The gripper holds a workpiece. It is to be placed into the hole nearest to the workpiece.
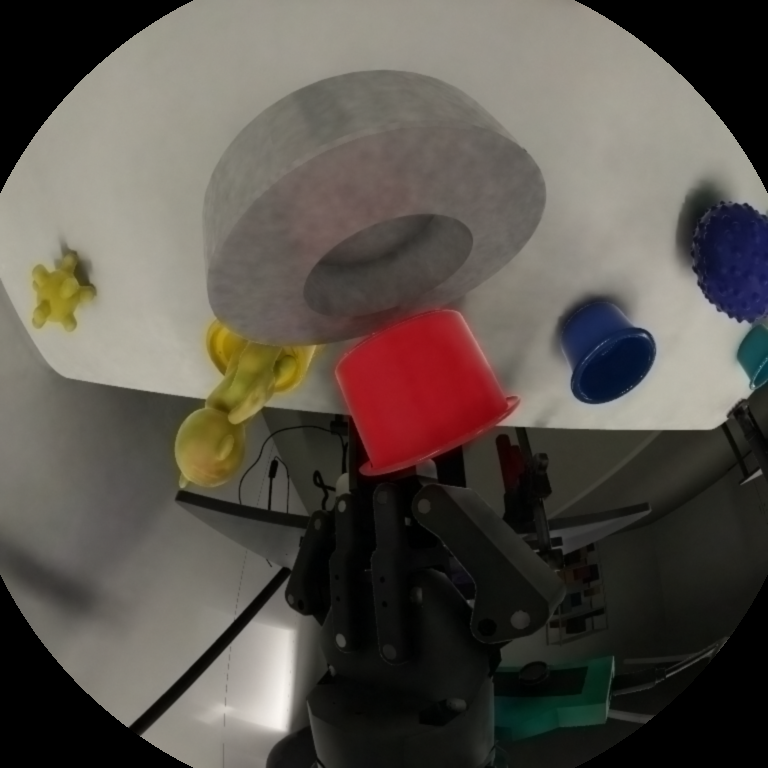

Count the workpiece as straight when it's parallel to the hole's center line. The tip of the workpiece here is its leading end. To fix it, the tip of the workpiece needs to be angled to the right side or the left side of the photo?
It needs to be angled to the right side.

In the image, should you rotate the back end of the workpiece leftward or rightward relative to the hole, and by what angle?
Leftward, 4°

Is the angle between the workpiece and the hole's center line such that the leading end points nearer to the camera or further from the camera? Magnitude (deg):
Nearer, 1°

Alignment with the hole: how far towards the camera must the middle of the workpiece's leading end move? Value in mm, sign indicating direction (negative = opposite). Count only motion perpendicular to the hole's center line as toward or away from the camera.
27.2

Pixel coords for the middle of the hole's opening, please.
[391, 274]

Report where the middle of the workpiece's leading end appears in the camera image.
[397, 341]

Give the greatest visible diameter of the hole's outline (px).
179 px

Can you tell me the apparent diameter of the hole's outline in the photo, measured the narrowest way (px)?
83 px

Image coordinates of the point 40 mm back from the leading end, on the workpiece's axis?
[438, 430]

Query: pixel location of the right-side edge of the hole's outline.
[472, 246]

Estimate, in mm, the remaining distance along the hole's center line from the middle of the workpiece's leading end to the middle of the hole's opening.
15.5 mm

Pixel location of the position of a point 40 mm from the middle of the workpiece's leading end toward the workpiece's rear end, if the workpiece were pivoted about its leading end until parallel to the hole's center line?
[431, 433]

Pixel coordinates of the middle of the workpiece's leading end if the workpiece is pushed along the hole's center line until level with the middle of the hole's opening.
[384, 308]
